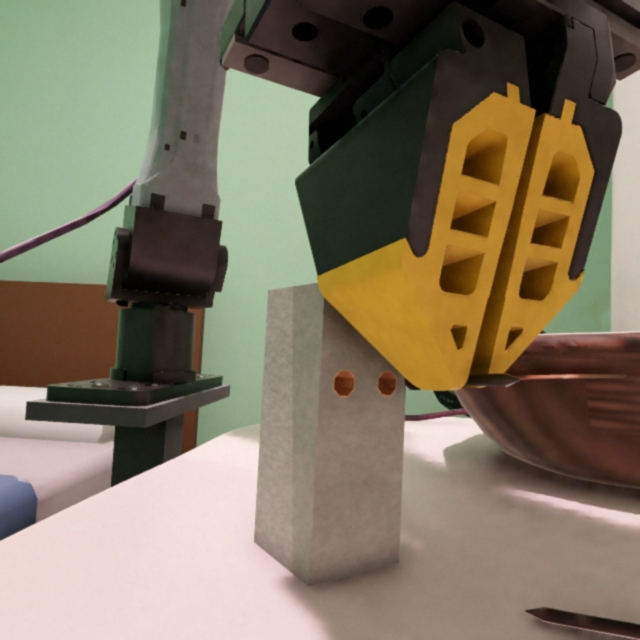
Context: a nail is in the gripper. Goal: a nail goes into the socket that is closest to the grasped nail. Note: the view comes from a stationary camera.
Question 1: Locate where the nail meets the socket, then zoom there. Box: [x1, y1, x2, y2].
[350, 320, 510, 480]
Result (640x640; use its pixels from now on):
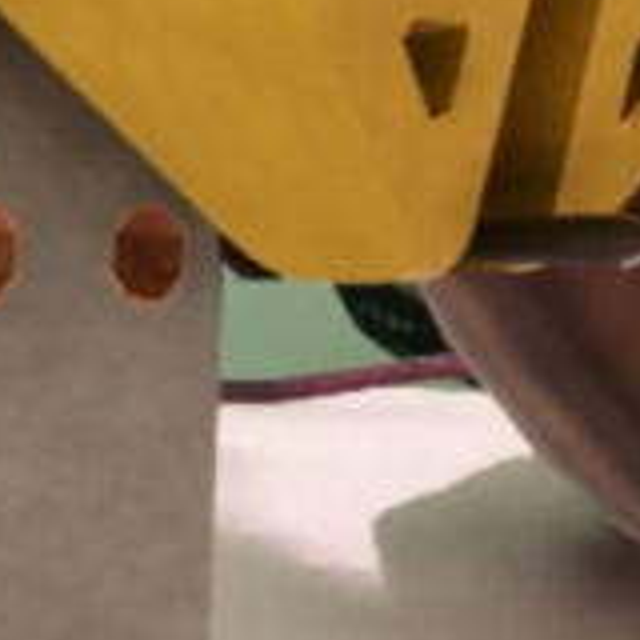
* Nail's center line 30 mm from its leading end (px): [607, 239]
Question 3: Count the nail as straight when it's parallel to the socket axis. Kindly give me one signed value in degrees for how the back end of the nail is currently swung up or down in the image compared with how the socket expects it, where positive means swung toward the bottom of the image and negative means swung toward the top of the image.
-4.0°
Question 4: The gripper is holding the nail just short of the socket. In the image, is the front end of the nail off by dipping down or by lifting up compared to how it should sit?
down
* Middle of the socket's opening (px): [149, 255]
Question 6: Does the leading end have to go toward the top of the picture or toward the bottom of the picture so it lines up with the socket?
Down
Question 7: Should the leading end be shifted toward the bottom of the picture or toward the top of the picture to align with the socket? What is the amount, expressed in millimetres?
Down, 1.9 mm
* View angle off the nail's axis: 39.0°
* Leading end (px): [251, 239]
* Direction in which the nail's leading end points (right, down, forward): [-0.47, 0.11, 0.87]
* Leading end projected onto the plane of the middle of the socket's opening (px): [178, 230]
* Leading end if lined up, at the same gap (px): [221, 264]
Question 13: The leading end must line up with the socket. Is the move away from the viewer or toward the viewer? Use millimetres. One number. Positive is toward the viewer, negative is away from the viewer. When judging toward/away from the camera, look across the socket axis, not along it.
2.5
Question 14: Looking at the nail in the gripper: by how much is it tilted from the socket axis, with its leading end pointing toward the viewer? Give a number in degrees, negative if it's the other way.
-5.6
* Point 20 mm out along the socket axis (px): [366, 283]
